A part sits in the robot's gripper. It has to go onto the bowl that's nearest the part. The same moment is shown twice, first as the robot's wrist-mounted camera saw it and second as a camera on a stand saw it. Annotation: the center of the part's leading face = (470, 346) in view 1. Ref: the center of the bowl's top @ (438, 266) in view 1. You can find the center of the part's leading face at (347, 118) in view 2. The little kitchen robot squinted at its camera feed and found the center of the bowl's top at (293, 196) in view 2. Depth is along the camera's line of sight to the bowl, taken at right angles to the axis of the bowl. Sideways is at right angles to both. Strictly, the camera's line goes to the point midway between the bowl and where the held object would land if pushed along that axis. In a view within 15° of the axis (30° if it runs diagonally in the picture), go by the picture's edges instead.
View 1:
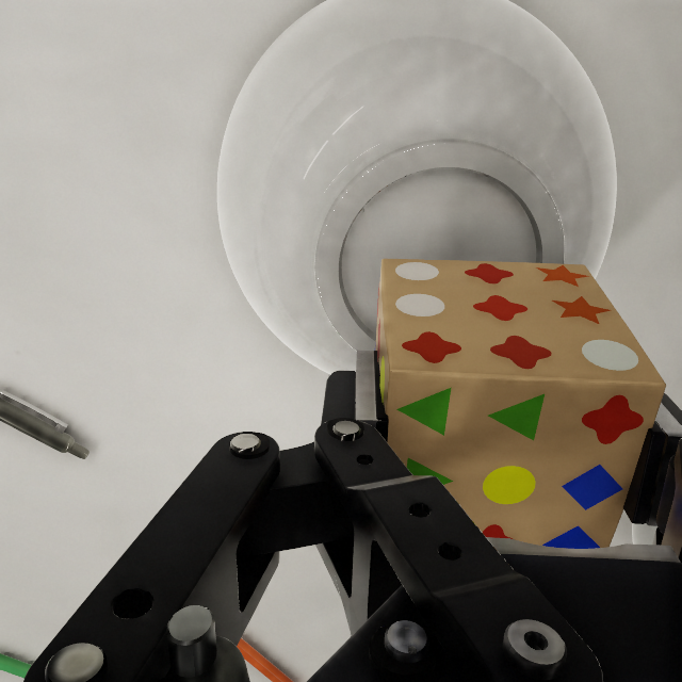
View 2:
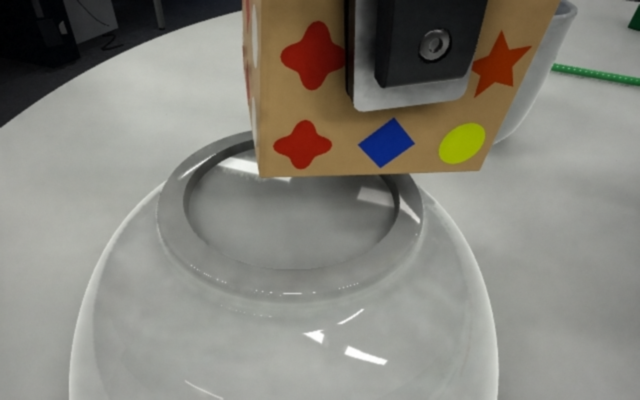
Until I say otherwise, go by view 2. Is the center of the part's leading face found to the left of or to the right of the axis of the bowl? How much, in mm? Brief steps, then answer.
Leading end at (347, 118), bowl at (293, 196)
Gap along the axis ≈ 20.3 mm
Pushed straight on, it lands at (341, 177)
Its miss has a component of 46.9 px to the right
Scale that way ≈ 3.35 px/mm
Offset = 46.9 / 3.35 = 14.0 mm
Answer: Right, 14.0 mm
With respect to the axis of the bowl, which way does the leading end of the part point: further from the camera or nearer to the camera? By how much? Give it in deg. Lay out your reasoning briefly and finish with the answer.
If it were straight, the part would be seen about 63° from end-on
It's seen about 62° from end-on
Its back end leans 63 - 62 = 1° nearer to the camera, so its leading end points further from the camera
Answer: Further, 1°
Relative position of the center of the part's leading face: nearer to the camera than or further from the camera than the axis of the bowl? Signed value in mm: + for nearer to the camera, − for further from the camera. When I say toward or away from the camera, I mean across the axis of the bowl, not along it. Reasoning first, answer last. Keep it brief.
View 2: leading end at (347, 118), bowl at (293, 196)
View 1: leading end at (470, 346), bowl at (438, 266)
Let g be the gap along the axis, d the offset away from view 2's camera, and s the offset to the right in view 2
s ≈ 14.0 mm
In view 2 it looks 21.9 mm out along the axis: 0.78 g + 0.62 d - 0.05 s = 21.9
In view 1 it looks -0.7 mm across the axis (right is positive): 0.77 d - 0.64 s = -0.7
Solving: g = 20.4 mm, d = 10.7 mm
Answer: -10.7
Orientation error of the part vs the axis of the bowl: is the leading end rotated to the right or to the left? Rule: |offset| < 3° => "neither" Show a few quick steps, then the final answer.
Leading end at (347, 118)
10 mm back along its center line: (353, 84)
If it were straight, that would be at (350, 83)
The difference has a component of 3.1 px to the right
At about 3.82 px/mm, that's 3.1 / 3.82 = 0.8 mm
Its back end leans asin(0.8 / 10) = 5° that way, so its leading end points to the left
Answer: Left
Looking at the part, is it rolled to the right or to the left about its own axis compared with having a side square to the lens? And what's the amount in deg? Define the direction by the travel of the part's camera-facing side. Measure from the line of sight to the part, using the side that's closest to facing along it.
Right, 20°
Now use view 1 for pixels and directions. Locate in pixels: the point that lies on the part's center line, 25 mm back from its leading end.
(484, 399)
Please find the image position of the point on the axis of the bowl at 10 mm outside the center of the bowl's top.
(444, 279)
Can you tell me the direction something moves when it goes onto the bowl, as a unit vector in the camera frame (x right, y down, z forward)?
[-0.02, -0.46, 0.89]
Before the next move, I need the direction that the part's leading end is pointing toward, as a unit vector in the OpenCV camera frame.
[0.03, -0.52, 0.85]
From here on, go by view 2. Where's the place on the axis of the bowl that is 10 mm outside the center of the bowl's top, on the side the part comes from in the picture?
(293, 168)
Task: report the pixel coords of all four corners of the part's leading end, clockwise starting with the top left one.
(243, 73), (403, 78), (479, 175), (258, 181)
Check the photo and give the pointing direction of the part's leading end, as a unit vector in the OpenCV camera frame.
[-0.12, 0.75, 0.65]
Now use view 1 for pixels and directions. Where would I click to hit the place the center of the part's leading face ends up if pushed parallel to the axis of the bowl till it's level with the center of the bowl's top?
(457, 315)
